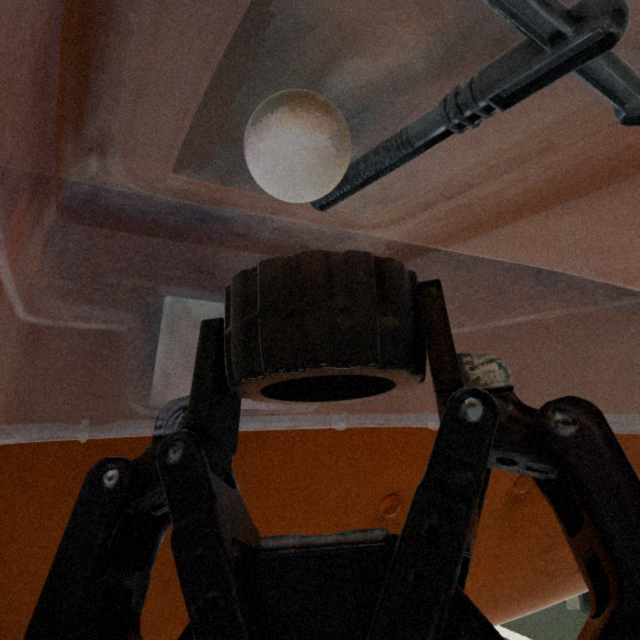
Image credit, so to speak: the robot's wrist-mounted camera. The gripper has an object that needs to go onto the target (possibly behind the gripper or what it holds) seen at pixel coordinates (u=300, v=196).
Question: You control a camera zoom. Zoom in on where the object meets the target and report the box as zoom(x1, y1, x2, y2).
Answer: zoom(210, 140, 540, 470)
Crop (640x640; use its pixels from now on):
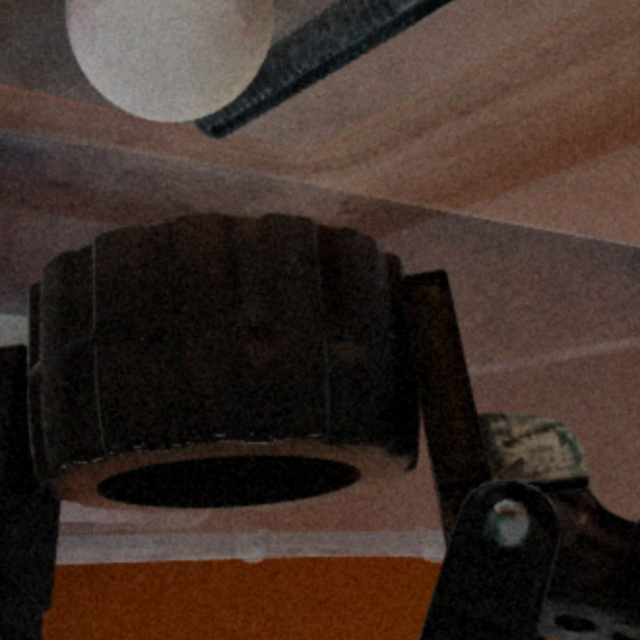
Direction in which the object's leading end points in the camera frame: [-0.05, -0.94, 0.33]
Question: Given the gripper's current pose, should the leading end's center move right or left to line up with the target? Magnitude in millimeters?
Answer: 5.6 mm left
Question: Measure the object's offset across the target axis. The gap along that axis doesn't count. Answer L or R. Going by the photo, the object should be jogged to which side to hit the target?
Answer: L
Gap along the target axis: 33.7 mm
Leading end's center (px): (217, 294)
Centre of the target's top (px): (174, 108)
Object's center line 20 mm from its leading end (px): (224, 412)
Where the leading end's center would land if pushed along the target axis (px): (207, 107)
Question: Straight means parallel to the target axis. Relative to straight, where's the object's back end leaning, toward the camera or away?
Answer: It's leaning toward the camera.
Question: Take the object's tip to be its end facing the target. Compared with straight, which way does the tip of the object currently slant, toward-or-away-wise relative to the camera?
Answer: Away from the camera
